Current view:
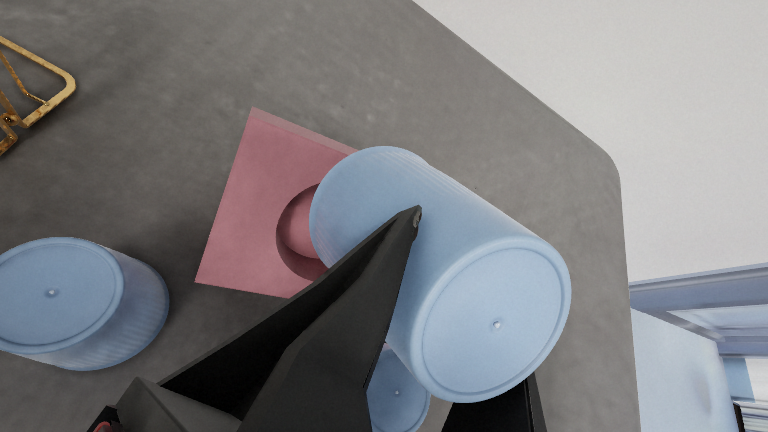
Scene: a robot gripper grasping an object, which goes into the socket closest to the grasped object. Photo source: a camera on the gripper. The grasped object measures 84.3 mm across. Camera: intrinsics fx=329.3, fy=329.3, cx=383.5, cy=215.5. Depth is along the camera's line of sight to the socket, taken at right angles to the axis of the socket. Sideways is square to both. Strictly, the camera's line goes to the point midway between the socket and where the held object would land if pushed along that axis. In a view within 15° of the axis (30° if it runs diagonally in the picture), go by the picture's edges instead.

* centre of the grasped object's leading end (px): (381,218)
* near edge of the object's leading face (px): (347,155)
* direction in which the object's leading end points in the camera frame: [-0.33, -0.29, 0.90]

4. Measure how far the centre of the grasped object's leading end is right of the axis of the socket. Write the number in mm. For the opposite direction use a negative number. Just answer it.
32.1

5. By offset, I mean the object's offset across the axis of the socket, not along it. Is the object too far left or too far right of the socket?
right
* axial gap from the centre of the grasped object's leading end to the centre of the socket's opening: 55.7 mm
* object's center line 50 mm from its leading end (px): (416,251)
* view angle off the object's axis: 26°

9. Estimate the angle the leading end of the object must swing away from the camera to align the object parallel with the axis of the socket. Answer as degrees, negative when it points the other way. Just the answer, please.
-5

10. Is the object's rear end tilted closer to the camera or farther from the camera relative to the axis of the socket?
closer

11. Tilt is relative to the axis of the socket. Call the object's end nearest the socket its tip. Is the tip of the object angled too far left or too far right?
Too far left

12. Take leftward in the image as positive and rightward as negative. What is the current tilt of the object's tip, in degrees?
3°

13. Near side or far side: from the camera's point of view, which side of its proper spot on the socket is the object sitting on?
Near side

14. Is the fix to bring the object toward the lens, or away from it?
Away from the lens, 24.0 mm.
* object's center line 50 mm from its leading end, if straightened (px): (414,261)
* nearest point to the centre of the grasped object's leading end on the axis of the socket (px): (351,274)
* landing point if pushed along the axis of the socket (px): (357,188)
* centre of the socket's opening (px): (335,234)
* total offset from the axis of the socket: 40.1 mm
